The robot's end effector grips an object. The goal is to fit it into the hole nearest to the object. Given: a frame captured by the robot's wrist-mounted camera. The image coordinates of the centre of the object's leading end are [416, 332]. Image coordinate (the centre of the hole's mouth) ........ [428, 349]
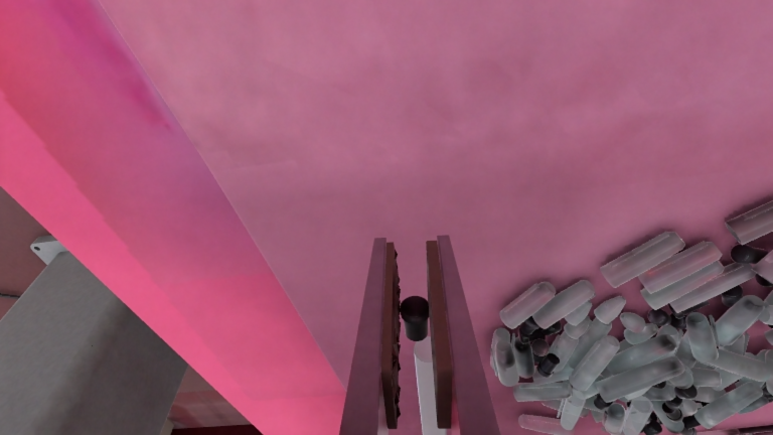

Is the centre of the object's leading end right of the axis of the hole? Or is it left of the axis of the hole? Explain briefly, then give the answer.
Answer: Leading end at [416, 332], hole at [428, 349]
Gap along the axis ≈ 9.1 mm
Pushed straight in, it lands at [418, 349]
Its miss has a component of 10.4 px left
Scale that way ≈ 3.16 px/mm
Offset = 10.4 / 3.16 = 3.3 mm
Answer: left
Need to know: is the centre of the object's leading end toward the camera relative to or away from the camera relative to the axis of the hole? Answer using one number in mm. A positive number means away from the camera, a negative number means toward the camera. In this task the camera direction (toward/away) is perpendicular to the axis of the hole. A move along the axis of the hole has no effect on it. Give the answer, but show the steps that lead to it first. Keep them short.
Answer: Leading end at [416, 332], hole at [428, 349]
Gap along the axis ≈ 9.1 mm
Pushed straight in, it lands at [418, 349]
Its miss has a component of 0.6 px away from the camera
Scale that way ≈ 2.76 px/mm
Offset = 0.6 / 2.76 = 0.2 mm
Answer: 0.2
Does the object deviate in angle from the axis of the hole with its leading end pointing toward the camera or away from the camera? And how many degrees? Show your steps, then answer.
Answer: If it were straight, the object would be seen about 36° from end-on
It's seen about 40° from end-on
Its tail end leans 40 - 36 = 4° away from the camera, so its leading end points toward the camera
Answer: 4° toward
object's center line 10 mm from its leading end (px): [414, 309]
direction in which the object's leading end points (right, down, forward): [0.09, 0.81, 0.57]
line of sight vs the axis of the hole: 34°
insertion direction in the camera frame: [0.10, 0.78, 0.62]
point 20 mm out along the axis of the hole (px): [425, 308]
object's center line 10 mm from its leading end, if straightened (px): [414, 311]
